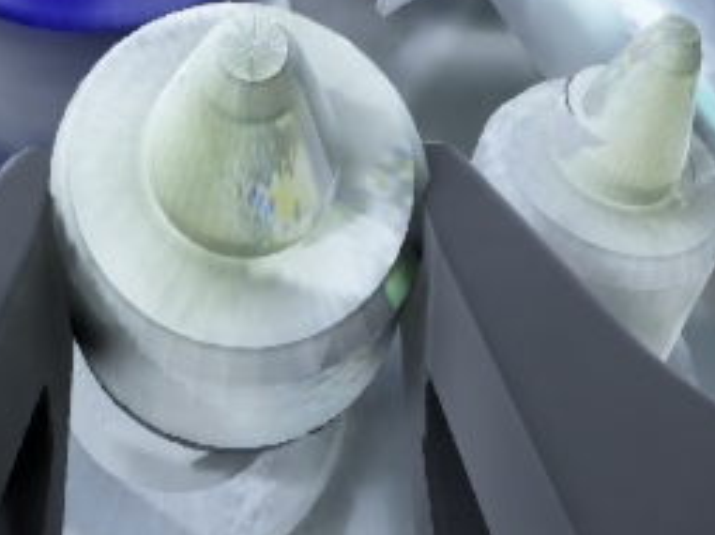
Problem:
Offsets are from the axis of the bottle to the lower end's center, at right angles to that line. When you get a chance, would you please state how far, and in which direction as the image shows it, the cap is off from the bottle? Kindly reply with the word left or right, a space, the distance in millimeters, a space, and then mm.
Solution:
right 3.7 mm

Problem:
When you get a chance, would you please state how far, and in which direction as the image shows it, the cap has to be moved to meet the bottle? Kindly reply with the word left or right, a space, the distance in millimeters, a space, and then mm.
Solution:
left 3.7 mm

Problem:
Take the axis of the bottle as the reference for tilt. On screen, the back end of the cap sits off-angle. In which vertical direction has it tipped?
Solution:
Up

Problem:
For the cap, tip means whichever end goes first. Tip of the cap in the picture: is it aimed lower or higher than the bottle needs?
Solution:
lower

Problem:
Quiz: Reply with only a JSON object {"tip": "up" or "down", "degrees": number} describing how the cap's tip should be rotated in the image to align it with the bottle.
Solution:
{"tip": "up", "degrees": 7}

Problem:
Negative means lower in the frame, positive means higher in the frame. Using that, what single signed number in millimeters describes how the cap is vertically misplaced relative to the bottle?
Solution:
-0.9 mm
